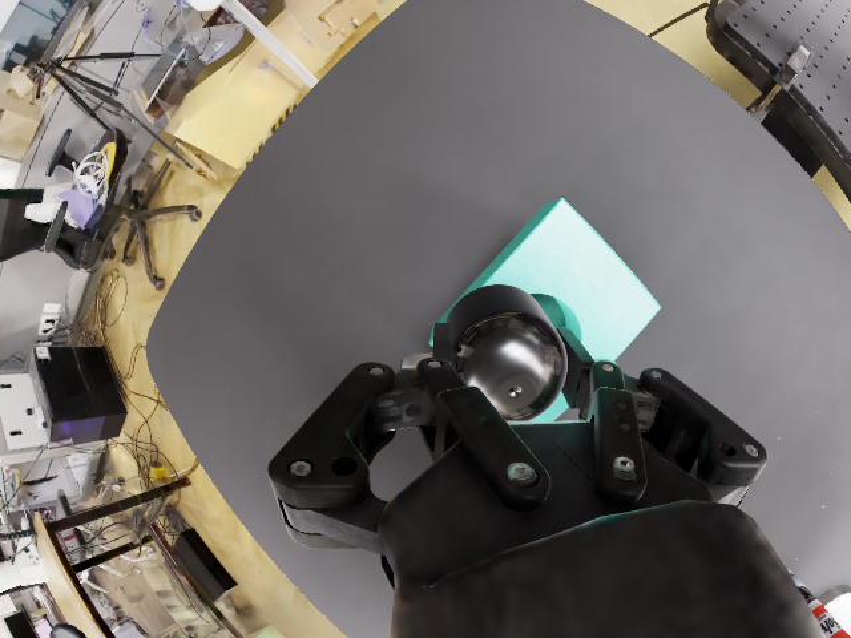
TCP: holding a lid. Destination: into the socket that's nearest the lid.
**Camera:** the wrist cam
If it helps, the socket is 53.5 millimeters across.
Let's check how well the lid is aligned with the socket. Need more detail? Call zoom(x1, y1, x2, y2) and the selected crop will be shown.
zoom(310, 150, 600, 440)
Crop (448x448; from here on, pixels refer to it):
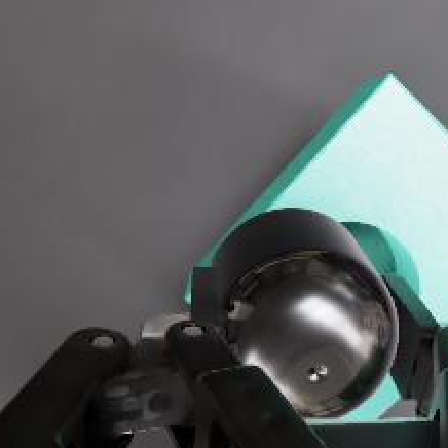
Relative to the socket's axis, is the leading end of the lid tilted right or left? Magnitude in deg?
3° left
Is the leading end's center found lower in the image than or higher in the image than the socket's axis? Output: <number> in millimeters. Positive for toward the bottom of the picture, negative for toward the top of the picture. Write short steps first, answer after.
Leading end at (287, 284), socket at (347, 299)
Gap along the axis ≈ 5.9 mm
Pushed straight in, it lands at (286, 280)
Its miss has a component of 18.0 px toward the top of the picture
Scale that way ≈ 2.86 px/mm
Offset = 18.0 / 2.86 = 6.3 mm
=> -6.3
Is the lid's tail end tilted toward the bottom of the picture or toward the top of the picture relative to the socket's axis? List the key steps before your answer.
Leading end at (287, 284)
50 mm back along its center line: (315, 368)
If it were straight, that would be at (309, 335)
The difference has a component of 34.0 px toward the bottom of the picture
At about 3.8 px/mm, that's 34.0 / 3.8 = 8.9 mm
Its tail end leans asin(8.9 / 50) = 10° that way, so its leading end points toward the top of the picture
=> down
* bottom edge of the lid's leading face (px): (282, 354)
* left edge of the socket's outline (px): (270, 298)
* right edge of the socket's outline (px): (420, 299)
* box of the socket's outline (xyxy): [270, 221, 420, 371]
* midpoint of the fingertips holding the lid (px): (294, 295)
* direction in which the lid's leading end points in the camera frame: [0.03, -0.38, 0.93]
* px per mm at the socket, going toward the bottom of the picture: 2.8
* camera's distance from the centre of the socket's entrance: 19.9 cm
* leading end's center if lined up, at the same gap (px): (350, 304)
